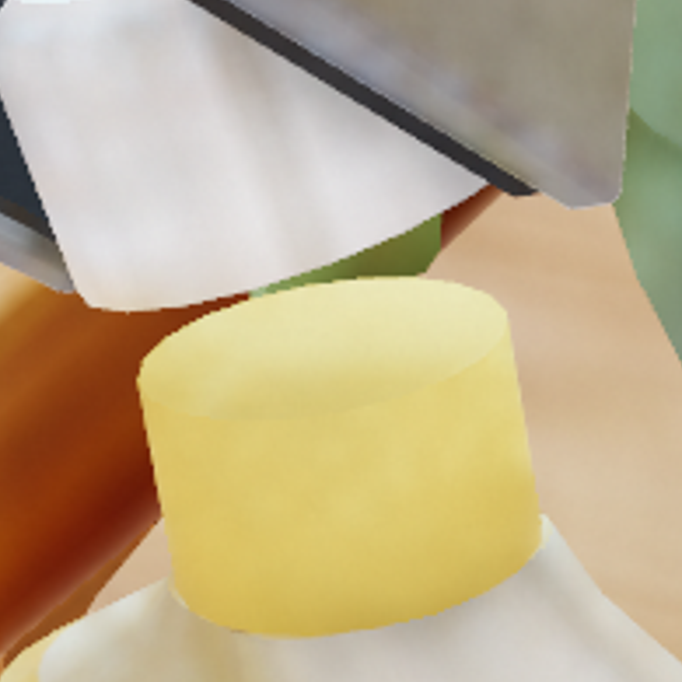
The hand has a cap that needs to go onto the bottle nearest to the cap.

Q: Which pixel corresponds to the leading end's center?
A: [309, 203]
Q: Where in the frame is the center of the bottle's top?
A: [322, 346]
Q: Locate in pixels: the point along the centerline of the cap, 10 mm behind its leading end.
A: [252, 57]
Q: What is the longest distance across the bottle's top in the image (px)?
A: 368
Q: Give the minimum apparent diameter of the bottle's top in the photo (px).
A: 128
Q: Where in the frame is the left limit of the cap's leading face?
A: [77, 289]
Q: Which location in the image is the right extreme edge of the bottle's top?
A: [507, 314]
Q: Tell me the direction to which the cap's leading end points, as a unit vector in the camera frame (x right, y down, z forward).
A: [0.36, 0.92, 0.15]
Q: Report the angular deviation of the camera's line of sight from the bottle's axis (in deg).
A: 70
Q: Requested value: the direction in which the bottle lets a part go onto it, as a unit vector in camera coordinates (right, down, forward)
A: [0.18, 0.96, 0.22]
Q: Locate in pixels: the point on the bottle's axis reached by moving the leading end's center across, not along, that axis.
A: [283, 127]
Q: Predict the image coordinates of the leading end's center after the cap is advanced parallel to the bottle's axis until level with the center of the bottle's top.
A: [349, 433]
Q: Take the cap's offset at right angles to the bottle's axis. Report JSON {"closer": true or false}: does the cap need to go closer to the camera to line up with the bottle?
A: {"closer": false}
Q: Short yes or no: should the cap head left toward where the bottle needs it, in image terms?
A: Yes
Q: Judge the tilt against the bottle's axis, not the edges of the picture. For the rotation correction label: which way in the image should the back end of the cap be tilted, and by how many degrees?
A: Right, 11°
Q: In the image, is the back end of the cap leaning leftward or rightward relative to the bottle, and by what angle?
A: Leftward, 11°
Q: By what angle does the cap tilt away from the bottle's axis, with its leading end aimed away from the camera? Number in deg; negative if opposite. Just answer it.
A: -4
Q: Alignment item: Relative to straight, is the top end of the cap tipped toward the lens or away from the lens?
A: The top end is tipped 4° away from the lens.
